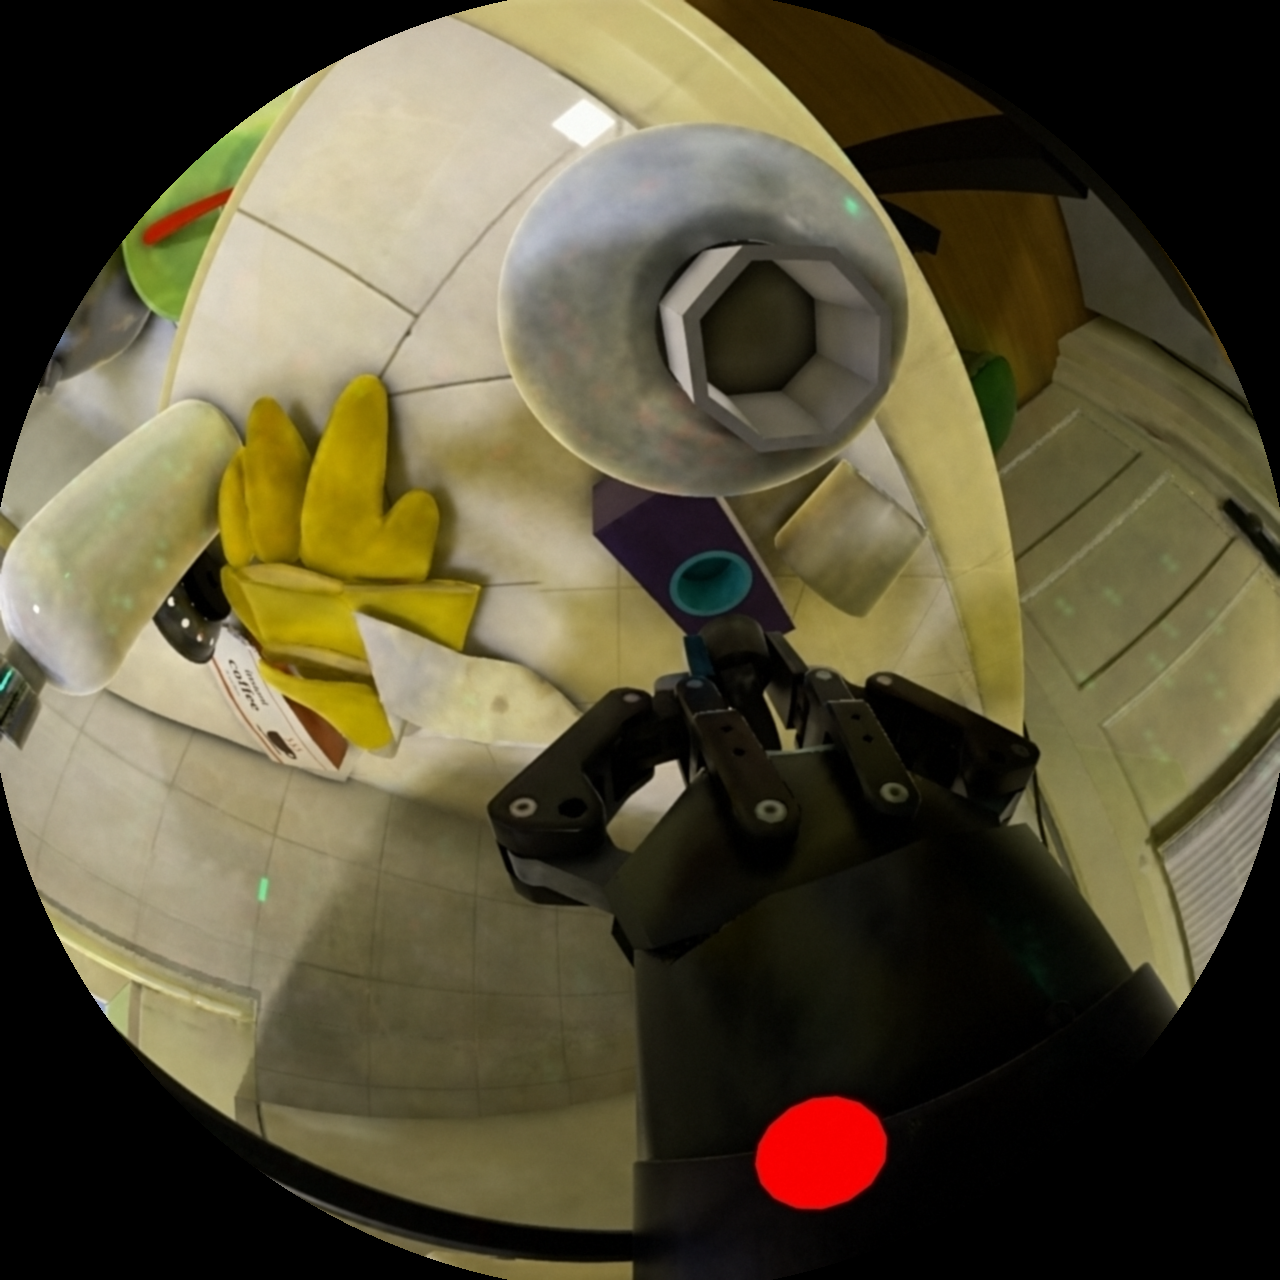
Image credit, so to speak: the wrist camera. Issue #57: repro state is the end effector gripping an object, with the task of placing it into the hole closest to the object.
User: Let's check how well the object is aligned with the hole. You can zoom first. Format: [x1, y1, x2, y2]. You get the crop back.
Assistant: [520, 450, 840, 770]
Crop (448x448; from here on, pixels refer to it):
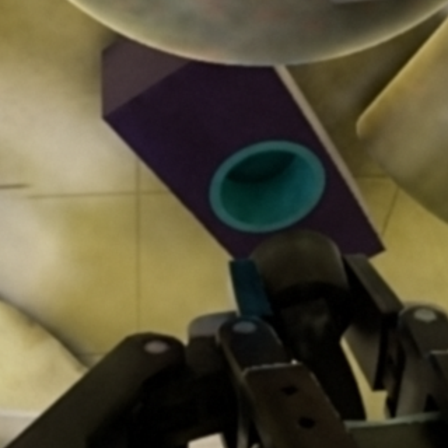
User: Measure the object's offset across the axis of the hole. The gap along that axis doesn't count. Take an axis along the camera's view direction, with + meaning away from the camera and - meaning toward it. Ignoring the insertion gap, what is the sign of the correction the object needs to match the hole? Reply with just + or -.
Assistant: -
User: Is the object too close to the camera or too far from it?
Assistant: Too far
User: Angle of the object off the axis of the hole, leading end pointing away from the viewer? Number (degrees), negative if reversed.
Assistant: +6.9
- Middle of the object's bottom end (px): [292, 266]
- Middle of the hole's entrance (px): [268, 189]
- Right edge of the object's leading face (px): [339, 252]
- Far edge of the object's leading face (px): [302, 299]
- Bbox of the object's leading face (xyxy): [245, 228, 339, 301]
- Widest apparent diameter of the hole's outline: 97 px
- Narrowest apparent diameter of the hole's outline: 72 px
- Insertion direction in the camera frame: [-0.09, -0.72, 0.68]
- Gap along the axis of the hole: 28.1 mm
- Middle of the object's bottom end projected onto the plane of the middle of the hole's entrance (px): [272, 200]
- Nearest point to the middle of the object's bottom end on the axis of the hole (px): [288, 255]
